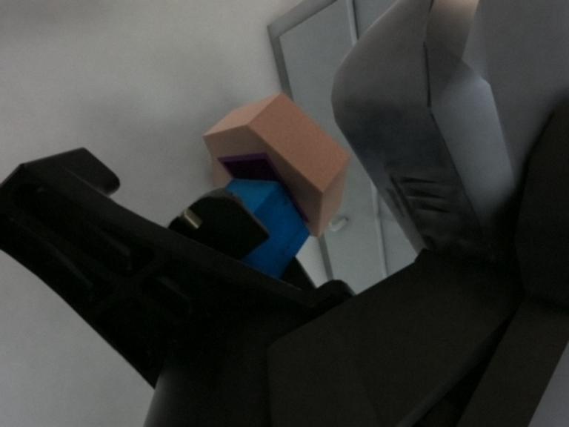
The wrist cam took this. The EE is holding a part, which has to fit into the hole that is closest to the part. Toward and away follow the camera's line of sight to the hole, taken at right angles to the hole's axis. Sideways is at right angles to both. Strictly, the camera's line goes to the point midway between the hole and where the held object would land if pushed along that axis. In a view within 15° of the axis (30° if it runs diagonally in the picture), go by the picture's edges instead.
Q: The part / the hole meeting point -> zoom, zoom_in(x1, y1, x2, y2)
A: zoom_in(170, 90, 360, 280)
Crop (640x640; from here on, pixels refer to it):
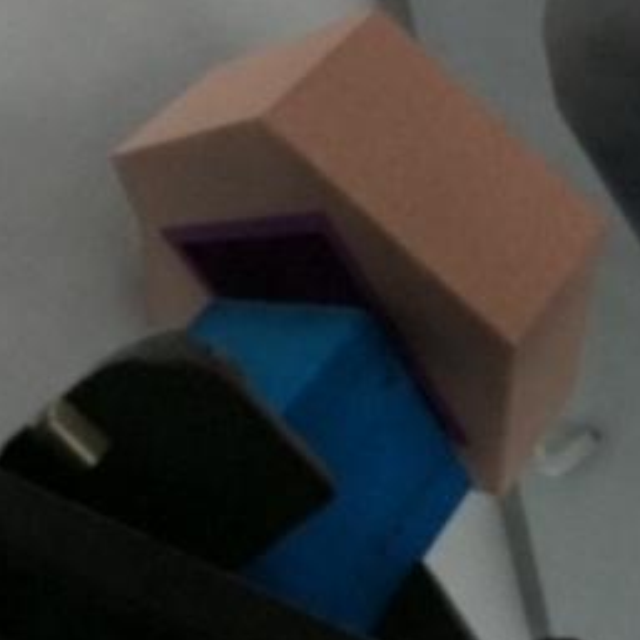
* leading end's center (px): [342, 388]
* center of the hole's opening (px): [310, 334]
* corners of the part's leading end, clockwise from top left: [211, 296], [368, 306], [477, 484], [324, 446]
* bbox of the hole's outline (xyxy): [177, 231, 451, 431]
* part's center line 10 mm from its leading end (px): [314, 423]
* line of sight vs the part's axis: 66°
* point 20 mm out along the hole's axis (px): [248, 404]
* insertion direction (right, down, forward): [0.56, -0.72, 0.41]
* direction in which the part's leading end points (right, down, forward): [0.55, -0.72, 0.41]
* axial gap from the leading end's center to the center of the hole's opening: 3.1 mm
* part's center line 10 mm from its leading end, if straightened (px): [313, 423]
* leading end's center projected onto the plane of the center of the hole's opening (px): [351, 378]
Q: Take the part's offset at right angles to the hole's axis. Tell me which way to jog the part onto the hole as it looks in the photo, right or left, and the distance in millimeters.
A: Left, 12.1 millimeters
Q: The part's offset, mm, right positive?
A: 12.1 mm
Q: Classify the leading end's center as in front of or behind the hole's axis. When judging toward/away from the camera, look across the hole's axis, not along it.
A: behind
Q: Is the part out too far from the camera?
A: Yes
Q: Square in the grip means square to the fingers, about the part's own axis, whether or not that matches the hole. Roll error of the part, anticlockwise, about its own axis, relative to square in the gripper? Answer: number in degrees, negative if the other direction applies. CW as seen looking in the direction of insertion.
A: -14
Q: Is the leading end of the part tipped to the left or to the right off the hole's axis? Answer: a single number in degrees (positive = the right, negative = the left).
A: -1
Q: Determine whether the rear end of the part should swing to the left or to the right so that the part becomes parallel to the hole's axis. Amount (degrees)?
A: left, 1°
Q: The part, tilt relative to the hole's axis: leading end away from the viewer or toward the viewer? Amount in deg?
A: 0°
